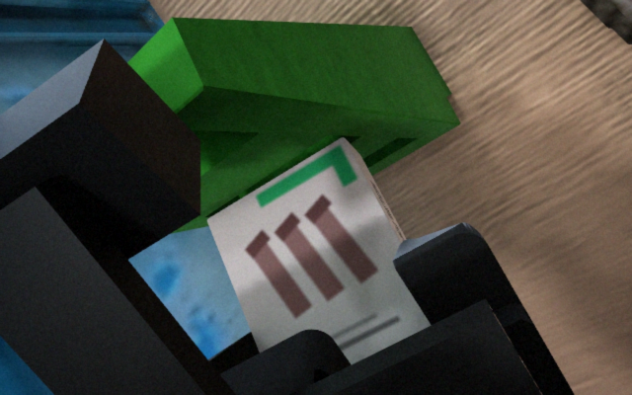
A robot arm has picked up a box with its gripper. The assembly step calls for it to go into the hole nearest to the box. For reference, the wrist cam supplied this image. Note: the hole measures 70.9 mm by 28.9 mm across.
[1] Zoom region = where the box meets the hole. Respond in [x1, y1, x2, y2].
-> [180, 85, 490, 395]
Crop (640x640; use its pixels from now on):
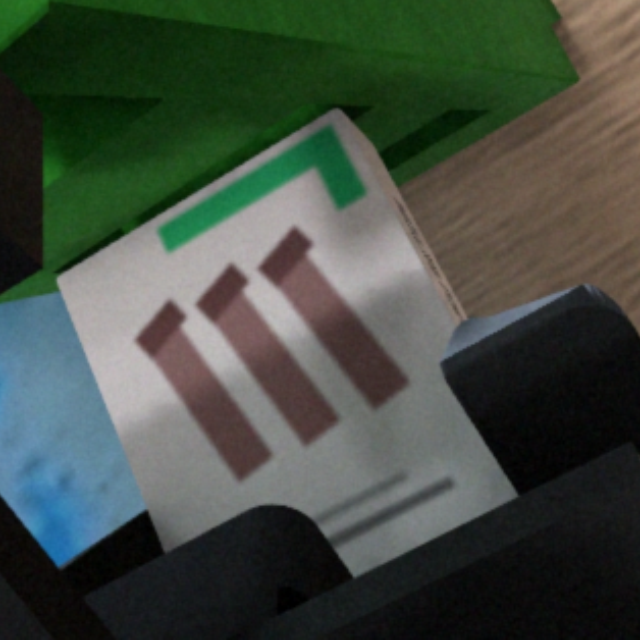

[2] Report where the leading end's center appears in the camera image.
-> [215, 207]

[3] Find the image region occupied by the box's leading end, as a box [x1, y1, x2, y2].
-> [52, 104, 371, 294]

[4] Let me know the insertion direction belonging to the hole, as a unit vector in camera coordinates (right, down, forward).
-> [-0.43, -0.89, 0.16]

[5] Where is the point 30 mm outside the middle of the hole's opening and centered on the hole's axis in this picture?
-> [271, 323]

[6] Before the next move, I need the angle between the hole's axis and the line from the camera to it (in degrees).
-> 77 degrees

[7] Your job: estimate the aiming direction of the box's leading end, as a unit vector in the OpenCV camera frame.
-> [-0.42, -0.85, 0.33]

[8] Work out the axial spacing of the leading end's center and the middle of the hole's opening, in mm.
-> 4 mm

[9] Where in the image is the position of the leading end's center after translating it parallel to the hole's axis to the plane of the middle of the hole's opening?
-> [208, 192]

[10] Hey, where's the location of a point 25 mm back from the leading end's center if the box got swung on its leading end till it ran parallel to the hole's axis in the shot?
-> [267, 317]

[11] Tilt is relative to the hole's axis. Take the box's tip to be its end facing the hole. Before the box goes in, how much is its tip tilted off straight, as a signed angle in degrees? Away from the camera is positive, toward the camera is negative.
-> +10°

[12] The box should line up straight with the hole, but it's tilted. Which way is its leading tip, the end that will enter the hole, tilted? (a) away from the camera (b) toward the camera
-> a

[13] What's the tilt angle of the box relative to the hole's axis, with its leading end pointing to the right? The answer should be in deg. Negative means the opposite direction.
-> 0

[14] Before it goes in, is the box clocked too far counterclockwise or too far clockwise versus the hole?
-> clockwise

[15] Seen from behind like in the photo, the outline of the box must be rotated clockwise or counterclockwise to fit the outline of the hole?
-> counterclockwise

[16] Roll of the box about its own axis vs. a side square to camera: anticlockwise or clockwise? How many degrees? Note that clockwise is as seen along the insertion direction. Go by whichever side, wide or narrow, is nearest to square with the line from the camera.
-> anticlockwise, 15 degrees
